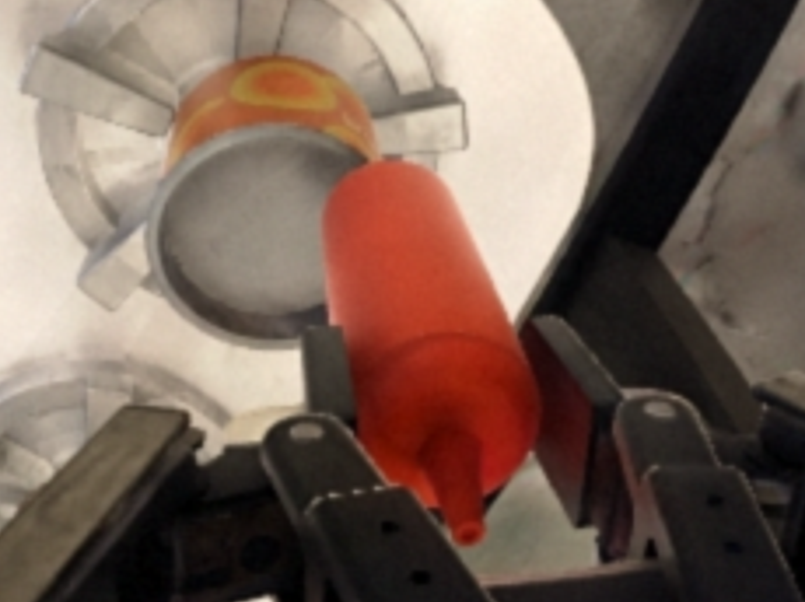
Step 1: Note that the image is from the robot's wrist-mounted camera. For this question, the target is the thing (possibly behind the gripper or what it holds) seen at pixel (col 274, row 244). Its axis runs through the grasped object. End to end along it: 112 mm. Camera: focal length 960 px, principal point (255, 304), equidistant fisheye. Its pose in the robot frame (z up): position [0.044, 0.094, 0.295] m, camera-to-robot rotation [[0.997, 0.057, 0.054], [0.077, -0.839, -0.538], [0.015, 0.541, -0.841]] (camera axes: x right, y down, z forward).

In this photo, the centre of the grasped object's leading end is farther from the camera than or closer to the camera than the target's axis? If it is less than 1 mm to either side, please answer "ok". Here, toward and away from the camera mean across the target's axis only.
closer
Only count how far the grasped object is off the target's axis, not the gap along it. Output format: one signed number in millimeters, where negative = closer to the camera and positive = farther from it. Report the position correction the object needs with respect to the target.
4
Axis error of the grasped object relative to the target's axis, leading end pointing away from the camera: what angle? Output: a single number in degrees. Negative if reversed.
5
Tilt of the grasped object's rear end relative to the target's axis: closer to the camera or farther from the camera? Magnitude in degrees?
closer, 5°
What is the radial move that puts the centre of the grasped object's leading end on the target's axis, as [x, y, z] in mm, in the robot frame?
[-27.2, -11.5, 0.0]
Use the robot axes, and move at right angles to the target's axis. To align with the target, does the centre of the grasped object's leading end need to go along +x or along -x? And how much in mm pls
-x, 27 mm
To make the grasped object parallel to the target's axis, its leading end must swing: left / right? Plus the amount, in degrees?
left, 1°
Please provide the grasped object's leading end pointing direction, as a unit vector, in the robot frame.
[0.04, -0.07, -1.00]
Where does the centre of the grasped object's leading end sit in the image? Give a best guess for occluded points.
(389, 223)
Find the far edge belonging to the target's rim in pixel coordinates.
(294, 338)
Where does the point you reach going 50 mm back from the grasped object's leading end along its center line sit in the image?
(416, 324)
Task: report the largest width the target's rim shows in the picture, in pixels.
230 px
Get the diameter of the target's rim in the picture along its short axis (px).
200 px
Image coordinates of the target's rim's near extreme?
(252, 139)
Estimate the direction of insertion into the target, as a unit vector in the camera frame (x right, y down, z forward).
[-0.01, -0.54, 0.84]
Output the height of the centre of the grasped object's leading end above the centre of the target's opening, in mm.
6 mm
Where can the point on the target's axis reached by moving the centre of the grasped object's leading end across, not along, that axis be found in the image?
(275, 256)
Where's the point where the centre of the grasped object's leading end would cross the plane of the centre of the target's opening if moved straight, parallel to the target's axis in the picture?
(386, 211)
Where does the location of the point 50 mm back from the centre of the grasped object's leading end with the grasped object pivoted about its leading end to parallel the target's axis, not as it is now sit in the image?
(422, 339)
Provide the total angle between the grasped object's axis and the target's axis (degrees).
5°
